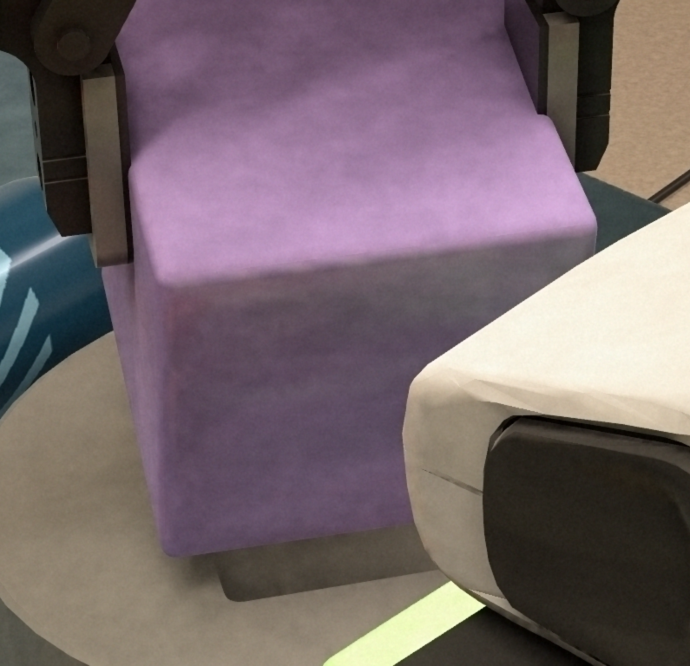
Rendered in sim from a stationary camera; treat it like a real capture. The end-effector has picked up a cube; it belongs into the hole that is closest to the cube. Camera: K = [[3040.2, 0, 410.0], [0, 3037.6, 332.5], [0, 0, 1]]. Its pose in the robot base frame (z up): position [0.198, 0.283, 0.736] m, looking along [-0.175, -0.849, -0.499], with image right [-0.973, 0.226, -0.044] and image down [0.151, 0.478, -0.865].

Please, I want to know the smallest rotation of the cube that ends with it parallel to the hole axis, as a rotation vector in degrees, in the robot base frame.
[18, 1, 0]

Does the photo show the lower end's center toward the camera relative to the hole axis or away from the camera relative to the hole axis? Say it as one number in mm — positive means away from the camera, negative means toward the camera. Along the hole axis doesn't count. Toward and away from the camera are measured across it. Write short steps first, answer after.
Lower end at [323, 387], hole at [386, 462]
Gap along the axis ≈ 17.8 mm
Pushed straight in, it lands at [329, 471]
Its miss has a component of 5.0 px toward the camera
Scale that way ≈ 2.94 px/mm
Offset = 5.0 / 2.94 = 1.7 mm
=> -1.7

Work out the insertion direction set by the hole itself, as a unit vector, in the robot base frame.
[0.00, 0.00, -1.00]

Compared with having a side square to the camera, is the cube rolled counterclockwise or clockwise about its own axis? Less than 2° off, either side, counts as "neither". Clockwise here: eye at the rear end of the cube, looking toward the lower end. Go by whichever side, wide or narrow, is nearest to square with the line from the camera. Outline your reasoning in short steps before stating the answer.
Across its lower end, its midline runs from [131, 413] to [511, 361]
Square to the camera, that would run from [129, 380] to [517, 394]
So it's rolled about 13° counterclockwise
=> counterclockwise

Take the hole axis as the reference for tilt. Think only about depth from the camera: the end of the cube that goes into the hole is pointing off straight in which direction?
Away from the camera

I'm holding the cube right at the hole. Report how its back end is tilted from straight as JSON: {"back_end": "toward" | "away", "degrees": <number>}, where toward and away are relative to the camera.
{"back_end": "toward", "degrees": 17}

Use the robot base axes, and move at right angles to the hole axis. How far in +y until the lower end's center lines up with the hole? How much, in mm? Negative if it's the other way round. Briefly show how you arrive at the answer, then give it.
Move right ≈ 10.6 mm, along [-0.98, 0.18, 0.00]
Move away from the camera ≈ 1.7 mm, along [-0.18, -0.98, 0.00]
y: 10.6 × 0.18 + 1.7 × -0.98 = 0.2 mm
=> 0.2

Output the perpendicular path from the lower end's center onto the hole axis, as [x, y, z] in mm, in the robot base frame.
[-10.7, 0.2, 0.0]
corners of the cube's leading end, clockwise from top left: [101, 275], [466, 228], [559, 506], [164, 564]
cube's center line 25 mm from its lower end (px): [327, 291]
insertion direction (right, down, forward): [0.04, 0.87, 0.50]
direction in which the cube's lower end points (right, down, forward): [-0.05, 0.68, 0.73]
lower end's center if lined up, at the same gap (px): [382, 379]
